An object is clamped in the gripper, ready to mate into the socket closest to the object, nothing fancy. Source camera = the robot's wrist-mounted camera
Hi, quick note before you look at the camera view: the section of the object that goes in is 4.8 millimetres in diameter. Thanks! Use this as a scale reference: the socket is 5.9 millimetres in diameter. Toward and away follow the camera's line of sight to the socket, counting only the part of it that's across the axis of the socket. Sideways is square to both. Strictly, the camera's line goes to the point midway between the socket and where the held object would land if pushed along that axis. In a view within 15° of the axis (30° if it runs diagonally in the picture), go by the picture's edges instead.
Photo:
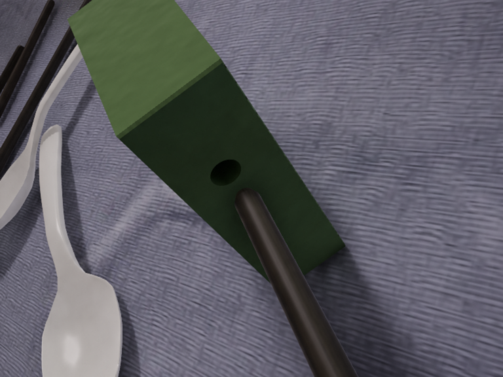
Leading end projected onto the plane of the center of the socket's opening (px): [224, 162]
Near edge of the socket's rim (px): [219, 162]
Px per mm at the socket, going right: 5.6
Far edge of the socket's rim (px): [231, 182]
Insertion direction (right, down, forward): [-0.41, -0.63, 0.67]
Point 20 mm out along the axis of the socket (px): [274, 251]
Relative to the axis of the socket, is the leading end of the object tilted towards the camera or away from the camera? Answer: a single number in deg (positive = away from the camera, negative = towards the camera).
2
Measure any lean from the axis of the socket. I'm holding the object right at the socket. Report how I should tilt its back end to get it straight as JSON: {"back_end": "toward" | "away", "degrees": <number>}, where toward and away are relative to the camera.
{"back_end": "away", "degrees": 2}
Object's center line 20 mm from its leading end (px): [291, 289]
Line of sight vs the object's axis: 47°
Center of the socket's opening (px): [225, 172]
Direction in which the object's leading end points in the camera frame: [-0.34, -0.64, 0.69]
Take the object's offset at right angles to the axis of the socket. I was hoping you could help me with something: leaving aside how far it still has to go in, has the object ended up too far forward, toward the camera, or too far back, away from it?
forward
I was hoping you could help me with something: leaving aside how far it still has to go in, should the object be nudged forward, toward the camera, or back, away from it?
back
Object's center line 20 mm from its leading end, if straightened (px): [301, 285]
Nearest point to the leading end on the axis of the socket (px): [245, 205]
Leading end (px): [244, 194]
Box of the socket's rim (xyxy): [210, 159, 241, 185]
